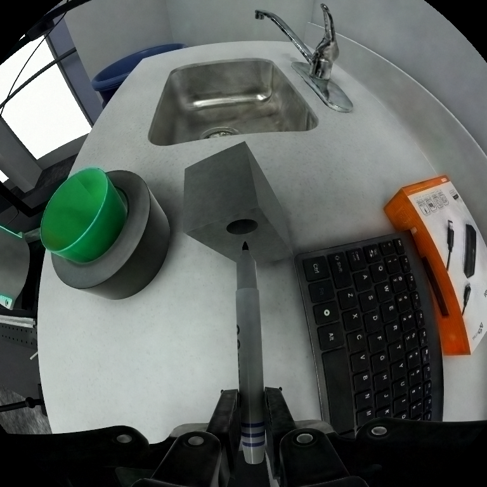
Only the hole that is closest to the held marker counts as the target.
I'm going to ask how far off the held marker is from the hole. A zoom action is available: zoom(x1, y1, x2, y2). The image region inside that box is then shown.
zoom(200, 190, 340, 330)
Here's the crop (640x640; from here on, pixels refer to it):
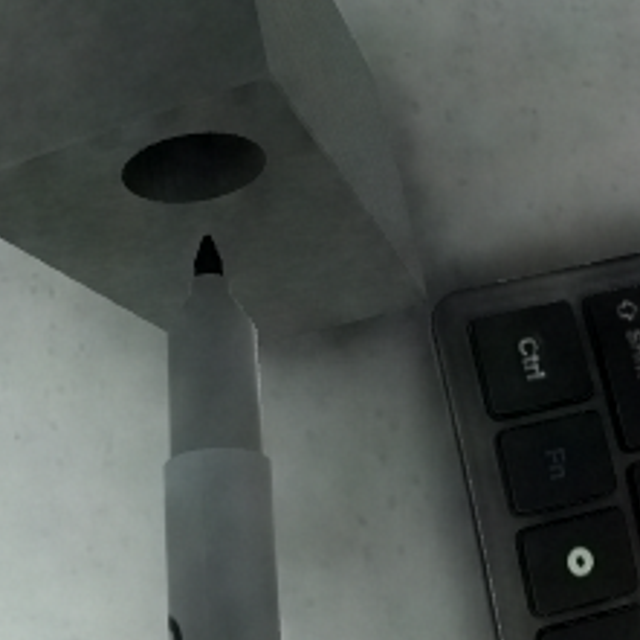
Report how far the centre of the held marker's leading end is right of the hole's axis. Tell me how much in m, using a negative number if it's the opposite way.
0.0004
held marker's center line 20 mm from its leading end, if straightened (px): [229, 390]
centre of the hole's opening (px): [194, 169]
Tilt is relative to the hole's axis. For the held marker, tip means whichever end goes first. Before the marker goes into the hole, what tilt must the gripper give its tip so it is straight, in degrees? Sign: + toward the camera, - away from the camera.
+9°
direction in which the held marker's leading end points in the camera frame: [-0.03, -0.84, 0.54]
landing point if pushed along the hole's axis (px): [202, 202]
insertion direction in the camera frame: [-0.13, -0.91, 0.39]
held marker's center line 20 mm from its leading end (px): [213, 383]
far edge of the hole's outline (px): [198, 201]
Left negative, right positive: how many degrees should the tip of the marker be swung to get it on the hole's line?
-5°
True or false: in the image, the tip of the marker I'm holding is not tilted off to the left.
True
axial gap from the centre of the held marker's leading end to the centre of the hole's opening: 0.0044 m
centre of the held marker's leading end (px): [206, 234]
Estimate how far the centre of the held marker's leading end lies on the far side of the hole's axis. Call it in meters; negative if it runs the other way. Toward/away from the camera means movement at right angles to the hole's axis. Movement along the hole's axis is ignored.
0.0090
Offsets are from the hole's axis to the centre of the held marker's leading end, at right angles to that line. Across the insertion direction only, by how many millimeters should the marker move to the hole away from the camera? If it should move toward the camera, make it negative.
-9.0 mm
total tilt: 11°
